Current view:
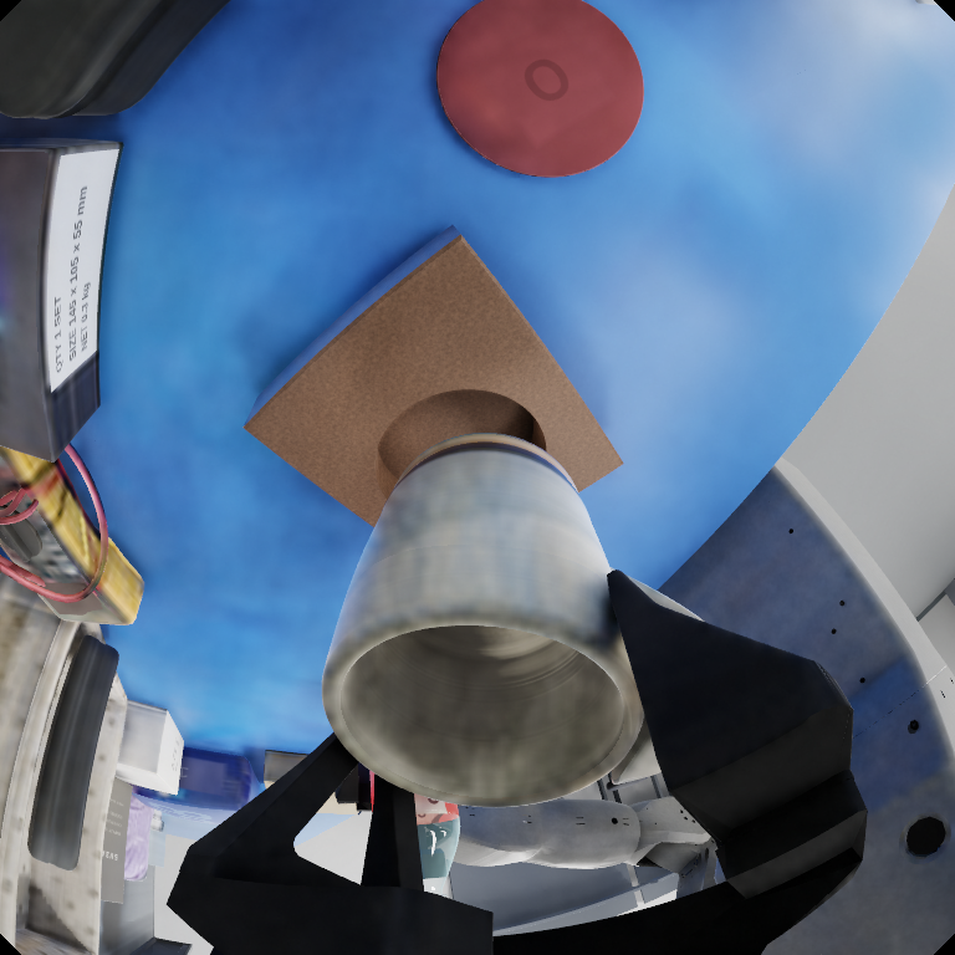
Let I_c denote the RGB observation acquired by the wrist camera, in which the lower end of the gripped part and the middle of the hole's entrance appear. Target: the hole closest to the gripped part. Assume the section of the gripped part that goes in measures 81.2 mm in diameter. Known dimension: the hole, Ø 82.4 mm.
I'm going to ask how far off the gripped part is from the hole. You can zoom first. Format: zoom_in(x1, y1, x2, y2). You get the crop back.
zoom_in(180, 330, 720, 870)
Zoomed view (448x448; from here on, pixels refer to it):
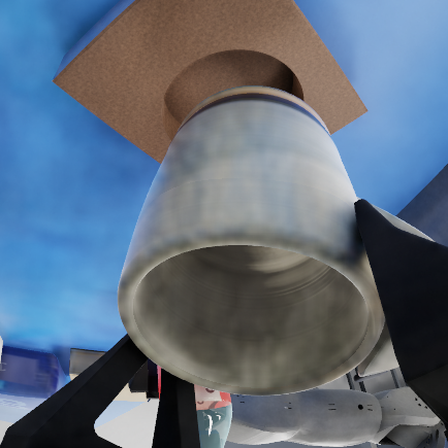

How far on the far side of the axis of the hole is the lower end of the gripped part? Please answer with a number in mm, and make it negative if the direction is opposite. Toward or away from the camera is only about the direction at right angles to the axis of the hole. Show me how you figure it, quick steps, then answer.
Leading end at (253, 163), hole at (234, 113)
Gap along the axis ≈ 40.9 mm
Pushed straight in, it lands at (241, 113)
Its miss has a component of 1.4 px away from the camera
Scale that way ≈ 1.36 px/mm
Offset = 1.4 / 1.36 = 1.0 mm
=> 1.0

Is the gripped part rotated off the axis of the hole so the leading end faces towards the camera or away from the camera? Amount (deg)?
away, 19 degrees

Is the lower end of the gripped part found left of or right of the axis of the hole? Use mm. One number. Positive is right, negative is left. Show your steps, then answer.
Leading end at (253, 163), hole at (234, 113)
Gap along the axis ≈ 40.9 mm
Pushed straight in, it lands at (241, 113)
Its miss has a component of 7.0 px right
Scale that way ≈ 1.75 px/mm
Offset = 7.0 / 1.75 = 4.0 mm
=> 4.0

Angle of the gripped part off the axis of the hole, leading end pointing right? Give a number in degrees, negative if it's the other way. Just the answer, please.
8

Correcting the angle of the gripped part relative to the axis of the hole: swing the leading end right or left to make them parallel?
left

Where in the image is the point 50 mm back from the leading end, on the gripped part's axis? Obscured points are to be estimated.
(250, 225)

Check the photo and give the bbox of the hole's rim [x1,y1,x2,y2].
[161, 49, 303, 163]

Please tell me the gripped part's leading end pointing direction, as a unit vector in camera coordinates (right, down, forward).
[0.03, -0.38, 0.93]
